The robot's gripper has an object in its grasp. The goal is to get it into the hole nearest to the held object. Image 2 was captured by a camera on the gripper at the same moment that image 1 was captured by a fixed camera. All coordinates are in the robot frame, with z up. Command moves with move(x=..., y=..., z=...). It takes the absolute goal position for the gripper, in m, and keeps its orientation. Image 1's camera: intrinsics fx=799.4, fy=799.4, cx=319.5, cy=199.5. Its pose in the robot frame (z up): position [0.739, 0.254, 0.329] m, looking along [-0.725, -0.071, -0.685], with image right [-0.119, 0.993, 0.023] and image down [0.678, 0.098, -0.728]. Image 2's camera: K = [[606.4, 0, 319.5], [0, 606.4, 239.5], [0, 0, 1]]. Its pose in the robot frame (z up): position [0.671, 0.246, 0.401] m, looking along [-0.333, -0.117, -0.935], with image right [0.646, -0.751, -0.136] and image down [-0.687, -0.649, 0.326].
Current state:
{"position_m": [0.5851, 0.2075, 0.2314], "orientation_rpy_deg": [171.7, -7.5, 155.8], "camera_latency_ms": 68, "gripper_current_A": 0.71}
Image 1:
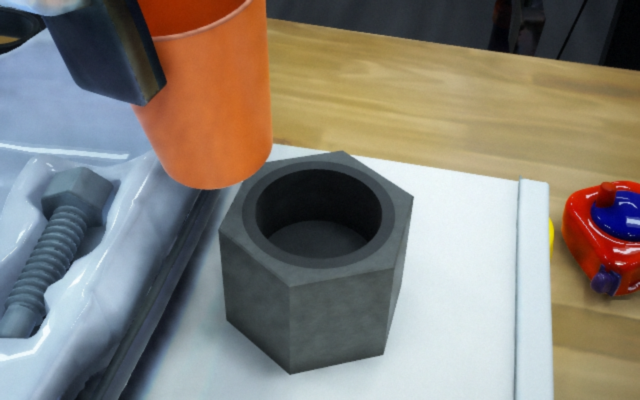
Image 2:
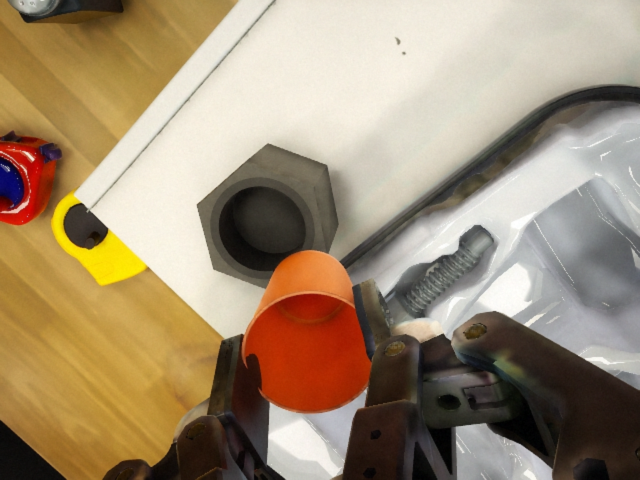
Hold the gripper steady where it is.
move(x=0.5851, y=0.2075, z=0.2314)

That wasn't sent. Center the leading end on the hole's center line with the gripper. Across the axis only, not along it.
move(x=0.5802, y=0.2343, z=0.2314)
